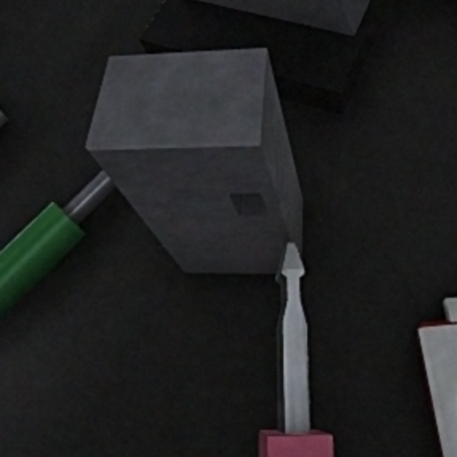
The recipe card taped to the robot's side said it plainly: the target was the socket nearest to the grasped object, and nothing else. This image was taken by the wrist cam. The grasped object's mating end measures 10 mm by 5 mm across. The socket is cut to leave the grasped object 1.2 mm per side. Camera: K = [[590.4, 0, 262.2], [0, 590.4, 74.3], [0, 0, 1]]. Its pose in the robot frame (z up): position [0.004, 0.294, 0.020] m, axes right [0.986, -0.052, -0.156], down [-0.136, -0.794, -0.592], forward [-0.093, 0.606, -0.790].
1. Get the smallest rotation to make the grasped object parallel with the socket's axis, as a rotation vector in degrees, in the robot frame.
[-8, 1, -2]
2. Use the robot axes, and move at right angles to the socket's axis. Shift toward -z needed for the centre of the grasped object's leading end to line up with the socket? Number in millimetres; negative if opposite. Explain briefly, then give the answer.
Move to the right ≈ -9.5 mm, along [0.98, -0.11, -0.17]
Move away from the viewer ≈ 0.8 mm, along [-0.17, 0.02, -0.99]
z: -9.5 × -0.17 + 0.8 × -0.99 = 0.8 mm
=> -0.8
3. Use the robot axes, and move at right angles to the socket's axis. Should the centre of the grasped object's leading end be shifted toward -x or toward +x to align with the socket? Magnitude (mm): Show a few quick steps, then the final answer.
Move to the right ≈ -9.5 mm, along [0.98, -0.11, -0.17]
Move away from the viewer ≈ 0.8 mm, along [-0.17, 0.02, -0.99]
x: -9.5 × 0.98 + 0.8 × -0.17 = -9.4 mm
=> -x, 9.4 mm
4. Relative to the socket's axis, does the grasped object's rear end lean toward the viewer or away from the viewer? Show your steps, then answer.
If it were straight, the grasped object would be seen about 70° from end-on
It's seen about 78° from end-on
Its rear end leans 78 - 70 = 8° away from the viewer, so its leading end points toward the viewer
=> away
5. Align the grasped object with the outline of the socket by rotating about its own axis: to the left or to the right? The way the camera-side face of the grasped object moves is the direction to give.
left
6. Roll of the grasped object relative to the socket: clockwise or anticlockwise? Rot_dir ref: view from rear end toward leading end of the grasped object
clockwise
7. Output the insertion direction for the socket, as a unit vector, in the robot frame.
[0.11, 0.99, 0.00]
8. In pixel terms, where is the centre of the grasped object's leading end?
[288, 245]
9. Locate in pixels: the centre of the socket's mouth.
[249, 204]
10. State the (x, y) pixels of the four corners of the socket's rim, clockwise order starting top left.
[228, 193], [260, 193], [268, 215], [238, 215]
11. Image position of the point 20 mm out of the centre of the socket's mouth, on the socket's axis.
[242, 293]
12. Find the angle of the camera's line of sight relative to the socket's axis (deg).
66°
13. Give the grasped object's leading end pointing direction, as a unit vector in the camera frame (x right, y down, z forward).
[0.00, -0.88, 0.47]
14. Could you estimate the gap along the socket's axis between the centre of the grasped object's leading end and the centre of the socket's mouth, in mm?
9.4 mm
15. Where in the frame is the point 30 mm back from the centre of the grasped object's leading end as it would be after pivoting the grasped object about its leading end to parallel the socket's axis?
[284, 398]
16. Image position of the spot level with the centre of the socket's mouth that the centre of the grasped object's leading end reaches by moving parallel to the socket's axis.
[290, 205]
